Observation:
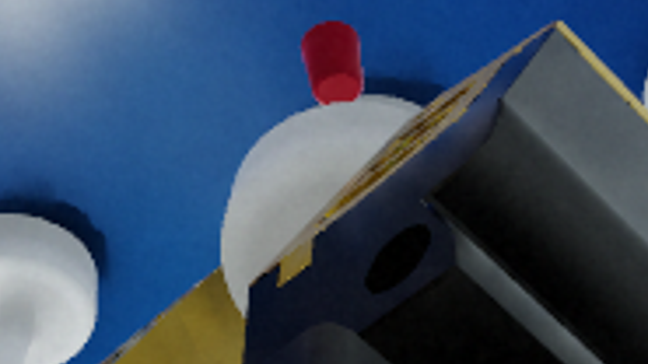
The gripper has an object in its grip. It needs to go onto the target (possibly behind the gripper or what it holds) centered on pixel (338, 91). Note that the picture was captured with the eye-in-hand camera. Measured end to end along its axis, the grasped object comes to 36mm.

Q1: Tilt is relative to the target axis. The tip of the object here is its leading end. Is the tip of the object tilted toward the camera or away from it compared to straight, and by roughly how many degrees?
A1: Away from the camera, 12°
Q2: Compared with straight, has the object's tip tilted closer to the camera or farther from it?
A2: Farther from the camera.
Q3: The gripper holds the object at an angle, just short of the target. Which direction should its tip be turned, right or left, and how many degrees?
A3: Left, 10 degrees
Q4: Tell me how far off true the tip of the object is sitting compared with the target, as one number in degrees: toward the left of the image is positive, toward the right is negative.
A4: -10°
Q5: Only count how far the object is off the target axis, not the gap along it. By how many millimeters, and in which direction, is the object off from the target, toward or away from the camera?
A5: 1.8 mm toward the camera
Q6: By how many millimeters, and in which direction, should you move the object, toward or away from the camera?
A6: 1.8 mm away from the camera
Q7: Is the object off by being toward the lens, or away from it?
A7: Toward the lens, 1.8 mm.
